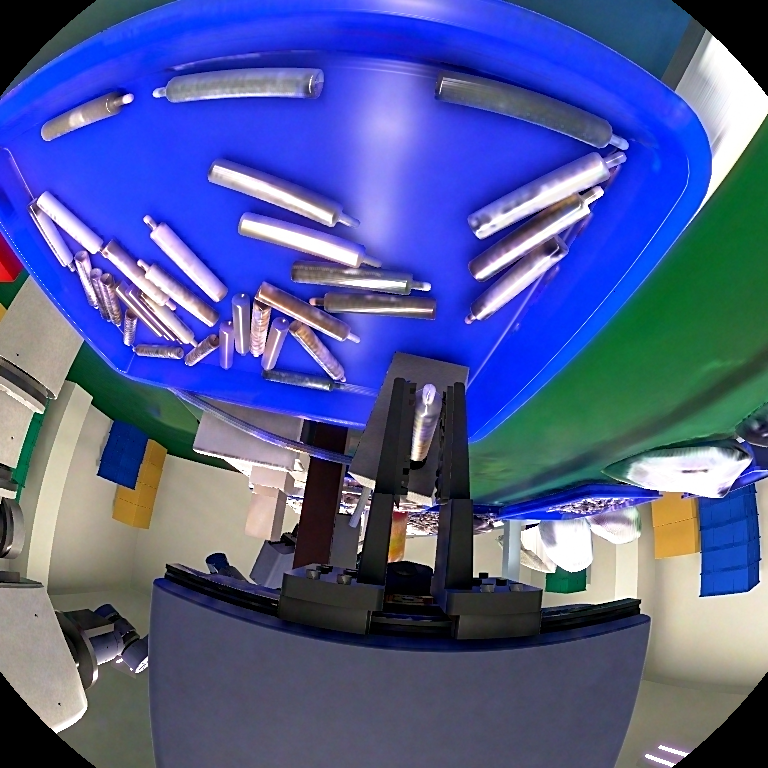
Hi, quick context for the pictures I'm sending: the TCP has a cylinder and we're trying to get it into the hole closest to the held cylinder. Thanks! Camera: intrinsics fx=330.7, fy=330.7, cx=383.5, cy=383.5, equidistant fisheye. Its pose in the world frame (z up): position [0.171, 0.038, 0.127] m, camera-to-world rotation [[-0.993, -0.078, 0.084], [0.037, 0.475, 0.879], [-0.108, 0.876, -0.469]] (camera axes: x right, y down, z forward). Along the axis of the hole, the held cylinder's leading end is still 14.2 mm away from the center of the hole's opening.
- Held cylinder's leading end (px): (416, 450)
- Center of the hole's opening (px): (414, 458)
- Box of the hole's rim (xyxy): [402, 446, 426, 469]
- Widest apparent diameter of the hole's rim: 24 px
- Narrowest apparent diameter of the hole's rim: 23 px
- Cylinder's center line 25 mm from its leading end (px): (420, 433)
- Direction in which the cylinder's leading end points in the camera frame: [0.03, 0.48, 0.87]
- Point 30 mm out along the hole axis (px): (410, 439)
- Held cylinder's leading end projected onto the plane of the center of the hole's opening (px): (418, 458)
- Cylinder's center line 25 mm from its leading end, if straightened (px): (413, 433)

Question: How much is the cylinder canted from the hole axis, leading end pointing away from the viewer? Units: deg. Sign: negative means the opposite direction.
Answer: 1

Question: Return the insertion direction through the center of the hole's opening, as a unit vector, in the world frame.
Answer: [-0.12, 0.99, 0.00]

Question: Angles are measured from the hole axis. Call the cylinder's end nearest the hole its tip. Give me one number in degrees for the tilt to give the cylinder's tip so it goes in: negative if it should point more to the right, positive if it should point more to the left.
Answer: -7°

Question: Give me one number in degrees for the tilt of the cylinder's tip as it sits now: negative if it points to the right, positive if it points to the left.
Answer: +7°

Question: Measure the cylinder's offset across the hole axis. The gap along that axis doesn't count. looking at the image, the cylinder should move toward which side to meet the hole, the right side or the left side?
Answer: the left side

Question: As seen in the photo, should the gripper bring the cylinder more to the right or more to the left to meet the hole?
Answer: It should bring it more to the left.

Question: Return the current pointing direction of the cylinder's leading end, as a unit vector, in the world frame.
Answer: [0.01, 1.00, 0.01]

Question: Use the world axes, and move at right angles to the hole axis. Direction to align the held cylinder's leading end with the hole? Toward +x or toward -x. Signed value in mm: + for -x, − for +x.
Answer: -2

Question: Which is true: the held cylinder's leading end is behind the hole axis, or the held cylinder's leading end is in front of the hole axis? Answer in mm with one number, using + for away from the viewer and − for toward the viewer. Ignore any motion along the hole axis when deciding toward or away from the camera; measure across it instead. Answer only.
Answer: -1

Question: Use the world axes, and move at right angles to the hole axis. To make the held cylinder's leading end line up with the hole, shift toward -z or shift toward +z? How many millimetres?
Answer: 0 mm
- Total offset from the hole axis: 2 mm
